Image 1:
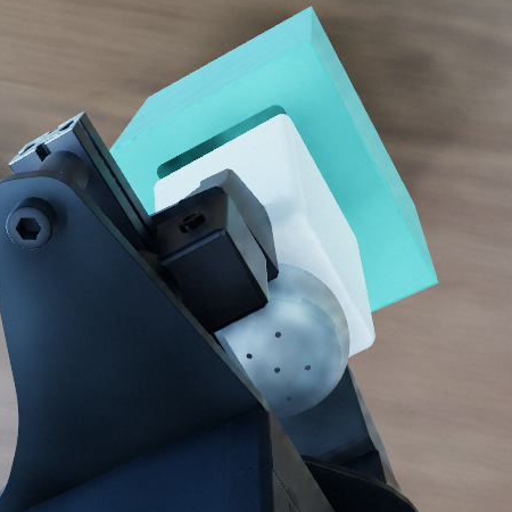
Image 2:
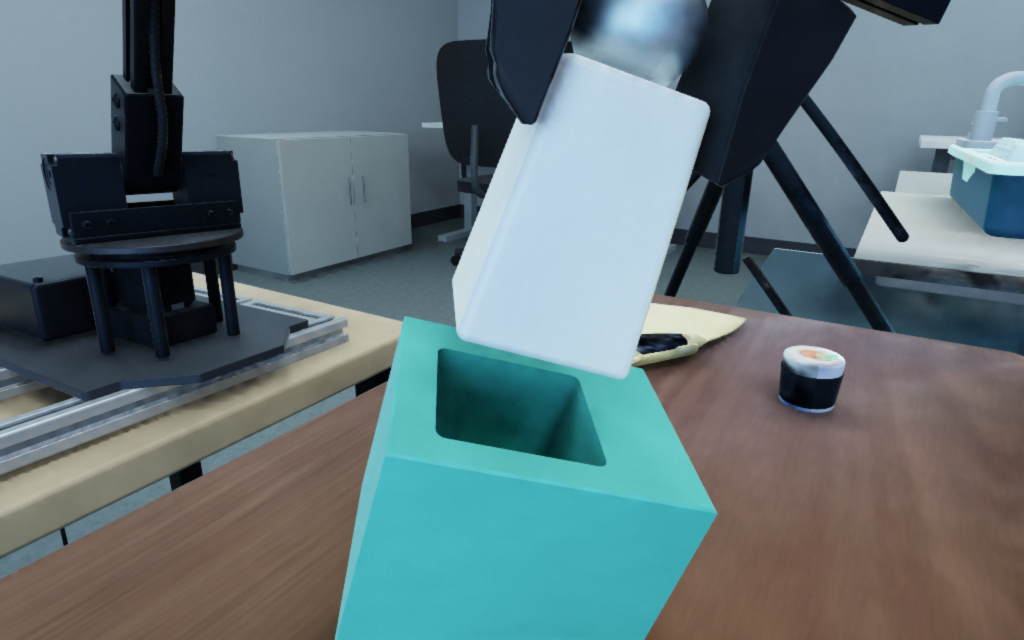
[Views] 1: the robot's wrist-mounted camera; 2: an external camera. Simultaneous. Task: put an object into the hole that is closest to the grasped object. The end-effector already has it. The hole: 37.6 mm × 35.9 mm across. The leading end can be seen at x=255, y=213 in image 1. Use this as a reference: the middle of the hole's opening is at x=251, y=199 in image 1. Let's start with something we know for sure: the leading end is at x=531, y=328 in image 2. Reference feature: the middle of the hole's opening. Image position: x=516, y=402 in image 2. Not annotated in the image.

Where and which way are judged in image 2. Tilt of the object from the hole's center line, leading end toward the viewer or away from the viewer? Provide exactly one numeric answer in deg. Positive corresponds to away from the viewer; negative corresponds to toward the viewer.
-6

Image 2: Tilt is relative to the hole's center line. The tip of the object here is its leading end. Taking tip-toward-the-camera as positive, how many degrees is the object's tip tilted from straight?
6 degrees

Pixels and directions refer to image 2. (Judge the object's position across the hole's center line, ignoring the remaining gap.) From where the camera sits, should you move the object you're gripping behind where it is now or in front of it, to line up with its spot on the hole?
In front

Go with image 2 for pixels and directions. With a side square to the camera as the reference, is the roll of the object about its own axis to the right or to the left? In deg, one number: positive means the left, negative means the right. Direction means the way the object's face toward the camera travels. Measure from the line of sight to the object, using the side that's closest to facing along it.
-16

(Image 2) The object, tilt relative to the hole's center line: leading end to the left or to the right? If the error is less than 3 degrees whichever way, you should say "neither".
neither

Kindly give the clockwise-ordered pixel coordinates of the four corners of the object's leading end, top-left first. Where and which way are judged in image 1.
x=150, y=183, x=285, y=109, x=359, y=243, x=228, y=309

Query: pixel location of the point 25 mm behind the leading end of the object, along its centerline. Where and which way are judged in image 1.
x=261, y=253

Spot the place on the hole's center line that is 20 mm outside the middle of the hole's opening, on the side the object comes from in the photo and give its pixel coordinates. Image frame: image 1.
x=246, y=228

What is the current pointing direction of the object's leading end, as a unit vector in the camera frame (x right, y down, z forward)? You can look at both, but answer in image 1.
[0.03, -0.36, 0.93]

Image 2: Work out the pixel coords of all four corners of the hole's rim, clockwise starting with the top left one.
x=437, y=346, x=578, y=376, x=608, y=468, x=435, y=436

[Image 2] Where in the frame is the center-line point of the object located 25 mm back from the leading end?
x=570, y=222

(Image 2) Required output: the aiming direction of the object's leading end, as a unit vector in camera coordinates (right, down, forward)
[-0.31, 0.89, 0.33]

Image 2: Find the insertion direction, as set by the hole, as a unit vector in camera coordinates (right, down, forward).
[-0.29, 0.86, 0.42]

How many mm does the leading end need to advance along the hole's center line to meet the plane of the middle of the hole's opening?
18 mm

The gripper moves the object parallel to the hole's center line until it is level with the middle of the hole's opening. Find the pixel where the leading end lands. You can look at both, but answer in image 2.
x=508, y=393

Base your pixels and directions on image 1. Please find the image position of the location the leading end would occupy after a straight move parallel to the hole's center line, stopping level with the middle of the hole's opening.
x=260, y=188

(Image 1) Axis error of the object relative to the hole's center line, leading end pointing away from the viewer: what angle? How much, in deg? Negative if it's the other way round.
+2

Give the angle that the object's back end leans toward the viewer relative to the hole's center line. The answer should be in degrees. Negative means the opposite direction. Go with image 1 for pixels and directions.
+2

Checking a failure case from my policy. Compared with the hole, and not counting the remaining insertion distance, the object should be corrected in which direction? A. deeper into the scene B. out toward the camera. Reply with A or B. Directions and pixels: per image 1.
A
